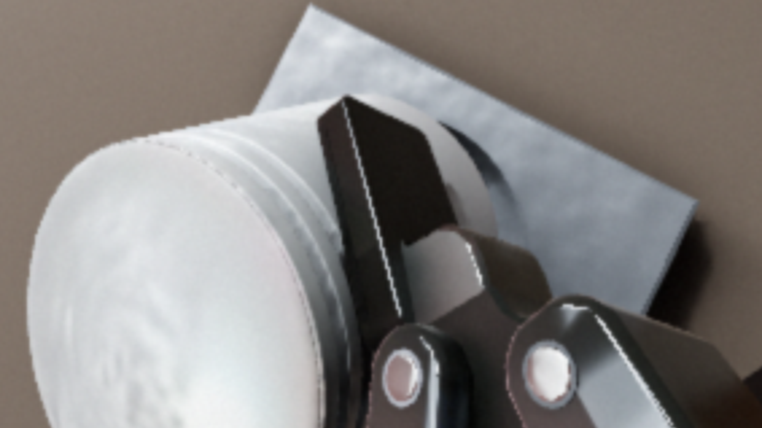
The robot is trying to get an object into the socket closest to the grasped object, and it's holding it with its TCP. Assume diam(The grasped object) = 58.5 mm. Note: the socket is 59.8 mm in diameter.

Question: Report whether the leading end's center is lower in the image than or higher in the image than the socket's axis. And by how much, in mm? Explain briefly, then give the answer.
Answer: Leading end at (372, 225), socket at (400, 234)
Gap along the axis ≈ 22.0 mm
Pushed straight in, it lands at (393, 216)
Its miss has a component of 18.1 px up in the image
Scale that way ≈ 4.15 px/mm
Offset = 18.1 / 4.15 = 4.4 mm
Answer: 4.4 mm higher
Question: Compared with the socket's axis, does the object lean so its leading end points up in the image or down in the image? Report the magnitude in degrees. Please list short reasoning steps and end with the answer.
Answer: Leading end at (372, 225)
50 mm back along its center line: (230, 302)
If it were straight, that would be at (297, 256)
The difference has a component of 52.5 px down in the image
At about 6.56 px/mm, that's 52.5 / 6.56 = 8.0 mm
Its tail end leans asin(8.0 / 50) = 9° that way, so its leading end points up in the image
Answer: 9° up
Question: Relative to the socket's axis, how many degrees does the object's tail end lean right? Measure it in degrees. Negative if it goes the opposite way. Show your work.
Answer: Leading end at (372, 225)
50 mm back along its center line: (230, 302)
If it were straight, that would be at (297, 256)
The difference has a component of 72.4 px left
At about 5.7 px/mm, that's 72.4 / 5.7 = 12.7 mm
Its tail end leans asin(12.7 / 50) = 15° that way, so its leading end points right
Answer: -15
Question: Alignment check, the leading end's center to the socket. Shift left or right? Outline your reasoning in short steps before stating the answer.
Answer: Leading end at (372, 225), socket at (400, 234)
Gap along the axis ≈ 22.0 mm
Pushed straight in, it lands at (393, 216)
Its miss has a component of 6.8 px left
Scale that way ≈ 3.89 px/mm
Offset = 6.8 / 3.89 = 1.7 mm
Answer: right
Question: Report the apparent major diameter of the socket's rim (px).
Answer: 254
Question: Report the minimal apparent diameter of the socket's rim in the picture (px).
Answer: 231
